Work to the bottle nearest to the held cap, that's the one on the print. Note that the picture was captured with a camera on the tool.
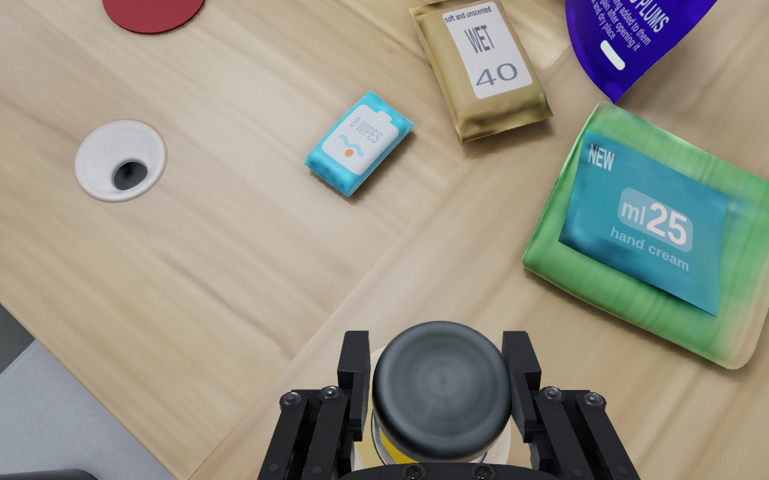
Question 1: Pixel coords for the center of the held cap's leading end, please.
(440, 395)
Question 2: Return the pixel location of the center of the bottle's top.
(428, 421)
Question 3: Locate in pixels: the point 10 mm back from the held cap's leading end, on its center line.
(443, 385)
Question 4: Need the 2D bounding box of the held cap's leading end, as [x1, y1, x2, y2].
[371, 332, 508, 467]
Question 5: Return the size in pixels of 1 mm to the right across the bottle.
3.1
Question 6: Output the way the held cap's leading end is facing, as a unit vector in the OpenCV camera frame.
[0.00, 0.53, 0.84]
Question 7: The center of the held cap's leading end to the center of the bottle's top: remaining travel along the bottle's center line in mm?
Hard to tell from nearly end-on: probably 0 to 18 mm. A side view would help.
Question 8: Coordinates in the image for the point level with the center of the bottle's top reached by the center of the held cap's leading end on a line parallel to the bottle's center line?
(436, 399)
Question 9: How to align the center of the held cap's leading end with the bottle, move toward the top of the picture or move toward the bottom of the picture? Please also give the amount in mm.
Down, 6.9 mm
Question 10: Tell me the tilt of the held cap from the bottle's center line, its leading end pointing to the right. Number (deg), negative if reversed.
0.3
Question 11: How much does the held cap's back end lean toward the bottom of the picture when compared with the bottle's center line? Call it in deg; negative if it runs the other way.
-13.5
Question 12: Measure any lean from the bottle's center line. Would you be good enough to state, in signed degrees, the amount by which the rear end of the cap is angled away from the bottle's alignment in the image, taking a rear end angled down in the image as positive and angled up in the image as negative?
-13.5°
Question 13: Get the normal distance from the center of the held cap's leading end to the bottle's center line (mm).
7.4 mm
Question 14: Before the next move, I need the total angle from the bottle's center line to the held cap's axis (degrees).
13.5°
